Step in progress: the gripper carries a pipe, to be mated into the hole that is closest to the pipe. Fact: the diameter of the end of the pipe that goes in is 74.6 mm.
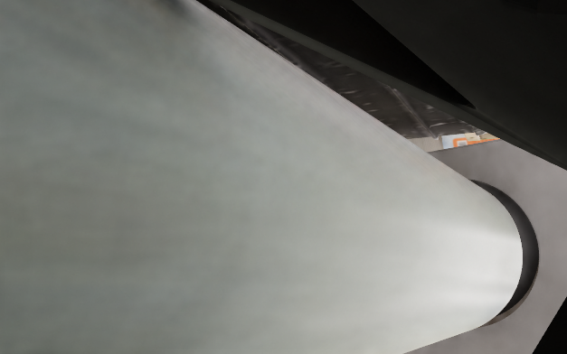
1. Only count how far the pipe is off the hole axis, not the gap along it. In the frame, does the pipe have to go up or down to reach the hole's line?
It has to go down in the frame.
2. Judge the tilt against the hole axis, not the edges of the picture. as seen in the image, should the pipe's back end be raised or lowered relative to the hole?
it should be lowered.
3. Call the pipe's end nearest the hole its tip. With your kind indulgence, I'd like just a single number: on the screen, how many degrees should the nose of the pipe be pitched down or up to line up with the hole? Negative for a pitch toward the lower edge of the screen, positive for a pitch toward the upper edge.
+9°
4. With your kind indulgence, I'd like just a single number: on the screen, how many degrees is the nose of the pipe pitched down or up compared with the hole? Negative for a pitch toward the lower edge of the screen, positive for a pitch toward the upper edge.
-9°
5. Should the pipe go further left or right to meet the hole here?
right
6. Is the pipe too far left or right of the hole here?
left
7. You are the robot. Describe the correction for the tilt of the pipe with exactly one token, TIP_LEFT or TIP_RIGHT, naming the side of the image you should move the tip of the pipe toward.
TIP_LEFT
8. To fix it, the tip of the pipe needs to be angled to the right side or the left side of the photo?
It needs to be angled to the left side.
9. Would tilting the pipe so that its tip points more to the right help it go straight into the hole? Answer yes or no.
no
